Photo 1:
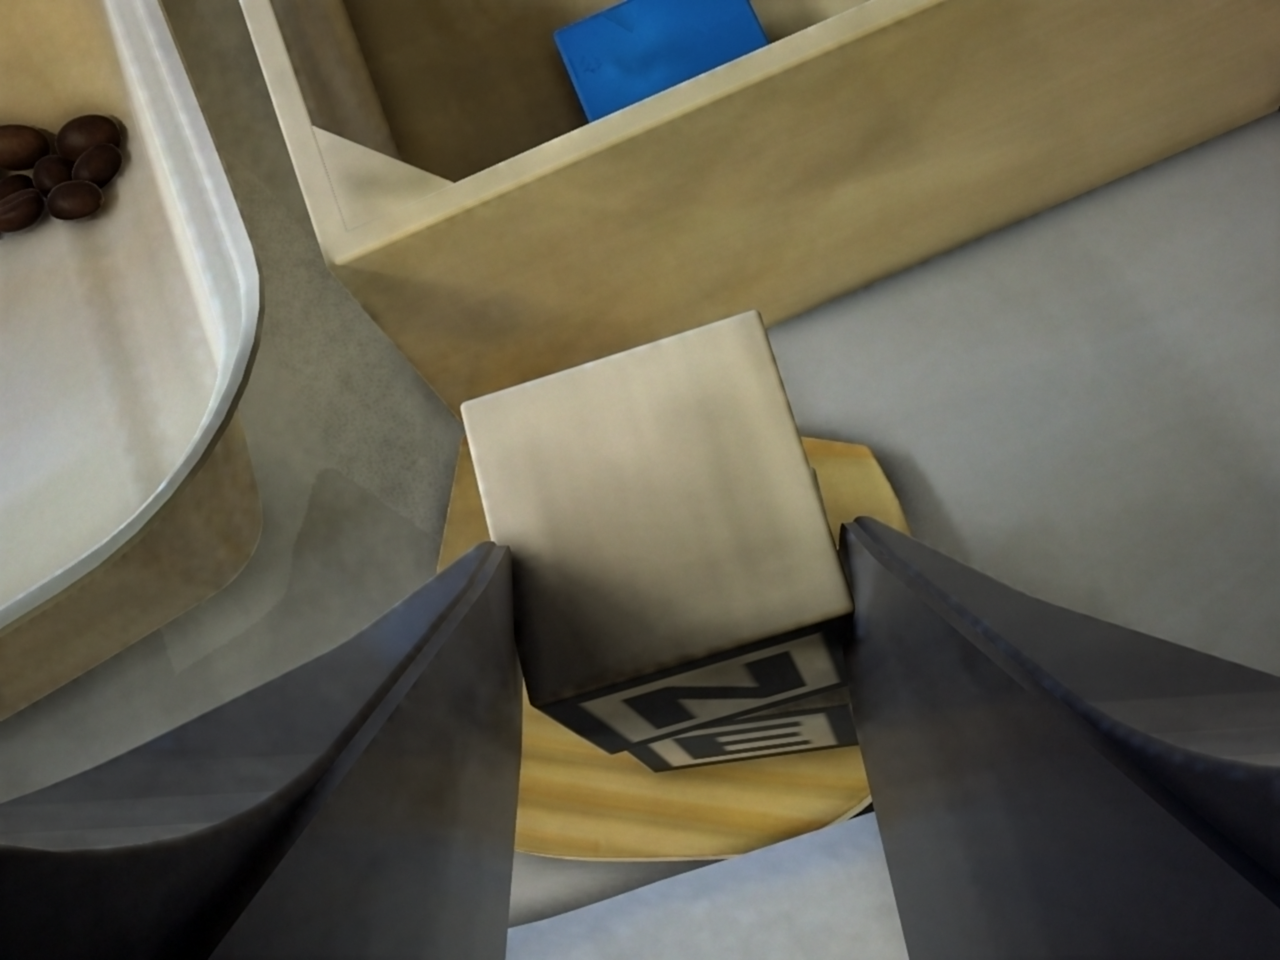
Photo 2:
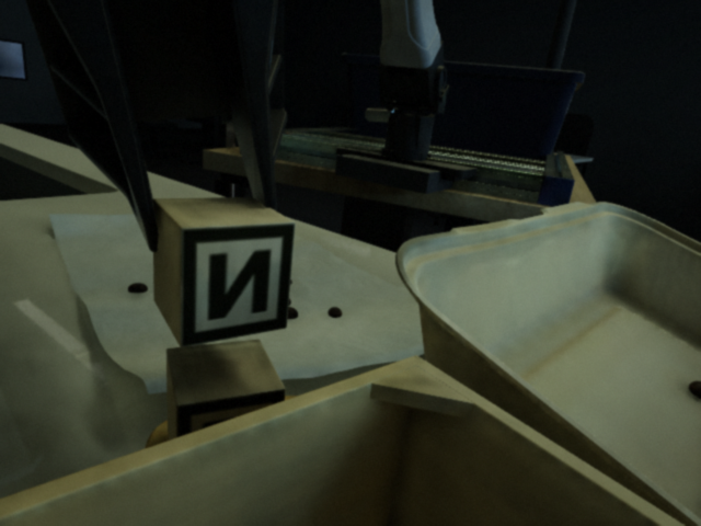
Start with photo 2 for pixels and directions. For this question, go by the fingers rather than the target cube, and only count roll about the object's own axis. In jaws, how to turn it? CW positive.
+11°

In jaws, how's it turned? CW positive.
-11°

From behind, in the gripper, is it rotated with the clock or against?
against

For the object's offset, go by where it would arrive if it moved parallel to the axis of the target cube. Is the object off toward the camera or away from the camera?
away from the camera

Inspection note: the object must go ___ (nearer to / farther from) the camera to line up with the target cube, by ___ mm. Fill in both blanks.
Nearer to, 2.4 mm

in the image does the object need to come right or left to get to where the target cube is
right

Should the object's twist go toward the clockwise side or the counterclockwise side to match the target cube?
clockwise

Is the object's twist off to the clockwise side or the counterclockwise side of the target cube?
counterclockwise
